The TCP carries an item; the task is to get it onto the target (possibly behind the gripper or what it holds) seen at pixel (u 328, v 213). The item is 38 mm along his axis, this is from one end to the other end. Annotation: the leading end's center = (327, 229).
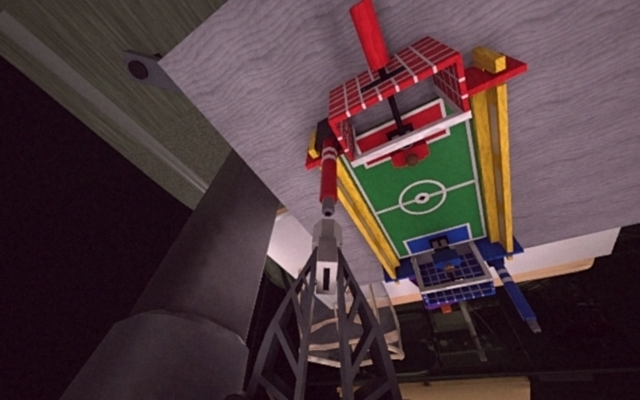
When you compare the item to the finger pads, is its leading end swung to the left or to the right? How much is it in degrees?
0°
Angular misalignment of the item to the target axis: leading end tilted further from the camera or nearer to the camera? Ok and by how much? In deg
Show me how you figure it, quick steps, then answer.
If it were straight, the item would be seen about 49° from end-on
It's seen about 35° from end-on
Its tail end leans 49 - 35 = 14° nearer to the camera, so its leading end points further from the camera
So: Further, 14°
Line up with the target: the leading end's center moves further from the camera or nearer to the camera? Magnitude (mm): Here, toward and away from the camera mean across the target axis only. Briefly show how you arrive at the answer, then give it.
Leading end at (327, 229), target at (328, 213)
Gap along the axis ≈ 16.7 mm
Pushed straight on, it lands at (328, 210)
Its miss has a component of 3.8 px nearer to the camera
Scale that way ≈ 1.1 px/mm
Offset = 3.8 / 1.1 = 3.5 mm
So: Further, 3.5 mm
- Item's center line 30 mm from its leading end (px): (326, 266)
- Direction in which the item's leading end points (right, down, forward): [0.04, -0.47, 0.88]
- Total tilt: 14°
